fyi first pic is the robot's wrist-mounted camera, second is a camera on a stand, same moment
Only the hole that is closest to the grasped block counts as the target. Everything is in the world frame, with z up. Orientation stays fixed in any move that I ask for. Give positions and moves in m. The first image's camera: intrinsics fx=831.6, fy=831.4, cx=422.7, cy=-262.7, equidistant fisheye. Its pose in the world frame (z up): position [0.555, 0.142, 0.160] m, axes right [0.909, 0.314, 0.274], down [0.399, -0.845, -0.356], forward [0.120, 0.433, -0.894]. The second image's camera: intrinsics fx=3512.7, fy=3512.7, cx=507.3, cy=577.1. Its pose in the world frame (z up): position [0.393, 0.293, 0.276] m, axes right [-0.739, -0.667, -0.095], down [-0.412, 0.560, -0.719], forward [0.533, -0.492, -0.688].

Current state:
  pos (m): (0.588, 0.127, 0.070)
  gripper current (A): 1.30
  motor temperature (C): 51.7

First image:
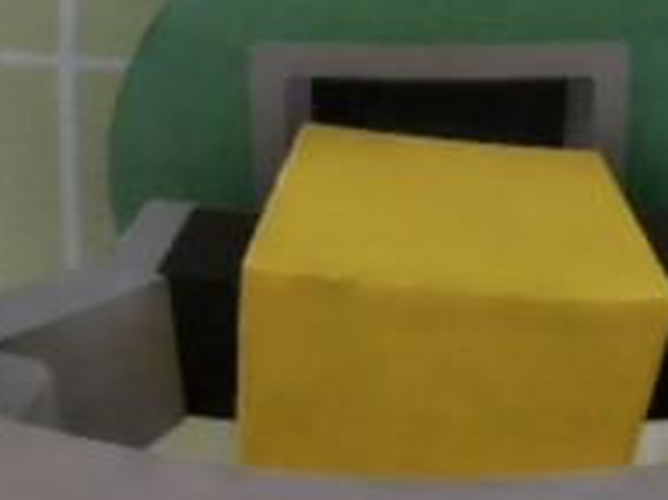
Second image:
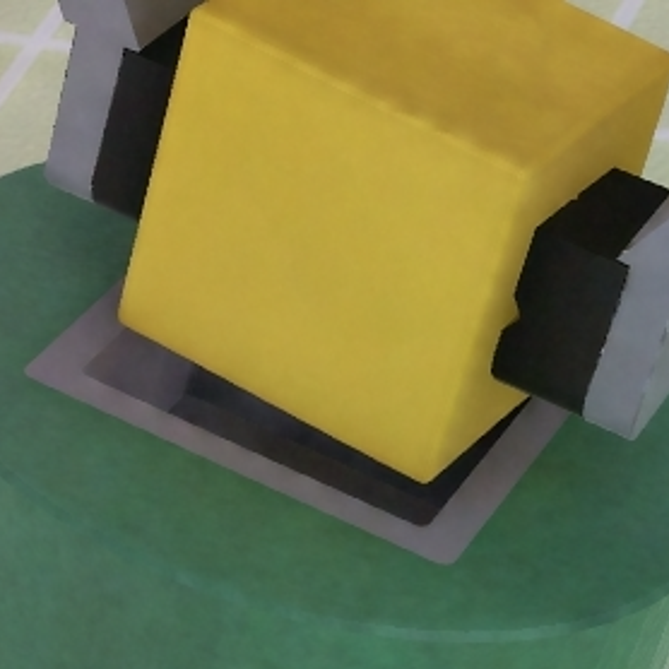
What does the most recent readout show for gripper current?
1.30 A
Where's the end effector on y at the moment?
0.127 m
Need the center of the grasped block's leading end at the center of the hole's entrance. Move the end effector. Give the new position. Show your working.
Now at (0.588, 0.127, 0.070)
Move by (-0.002, 0.006, 0.001)
x: 0.588 - 0.002 = 0.586
y: 0.127 + 0.006 = 0.133
z: 0.070 + 0.001 = 0.071
Answer: (0.586, 0.133, 0.071)
